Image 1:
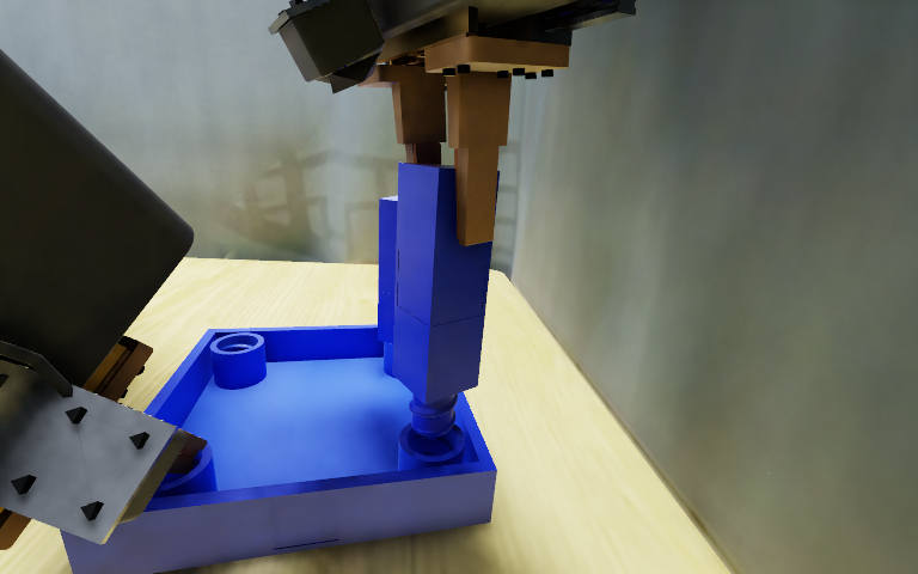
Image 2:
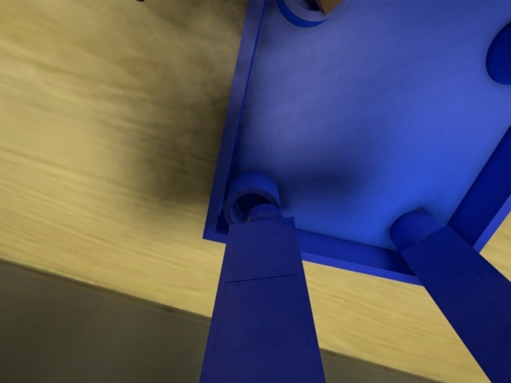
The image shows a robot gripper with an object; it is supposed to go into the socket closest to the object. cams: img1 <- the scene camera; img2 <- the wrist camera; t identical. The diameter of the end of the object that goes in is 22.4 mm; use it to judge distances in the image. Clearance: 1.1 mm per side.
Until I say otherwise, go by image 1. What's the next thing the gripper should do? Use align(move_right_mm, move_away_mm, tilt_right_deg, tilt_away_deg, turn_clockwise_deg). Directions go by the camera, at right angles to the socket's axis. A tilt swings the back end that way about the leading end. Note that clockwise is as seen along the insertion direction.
align(0.8, -7.9, 0, 0, 0)
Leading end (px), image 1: (431, 424)
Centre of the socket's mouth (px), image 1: (432, 438)
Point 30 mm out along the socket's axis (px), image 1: (435, 383)
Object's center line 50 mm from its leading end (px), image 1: (437, 332)
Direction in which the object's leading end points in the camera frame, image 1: [-0.08, 0.95, 0.31]
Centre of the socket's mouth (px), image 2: (252, 213)
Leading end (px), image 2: (265, 219)
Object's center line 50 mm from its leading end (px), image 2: (266, 285)
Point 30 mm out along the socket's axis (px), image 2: (249, 245)
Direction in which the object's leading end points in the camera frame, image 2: [0.02, -0.44, 0.90]
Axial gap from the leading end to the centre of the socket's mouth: 1.5 mm
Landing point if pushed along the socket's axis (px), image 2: (265, 217)
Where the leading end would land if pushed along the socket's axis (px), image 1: (431, 427)

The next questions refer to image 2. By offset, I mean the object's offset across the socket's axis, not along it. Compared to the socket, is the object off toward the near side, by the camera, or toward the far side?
Toward the far side, 2.6 mm.
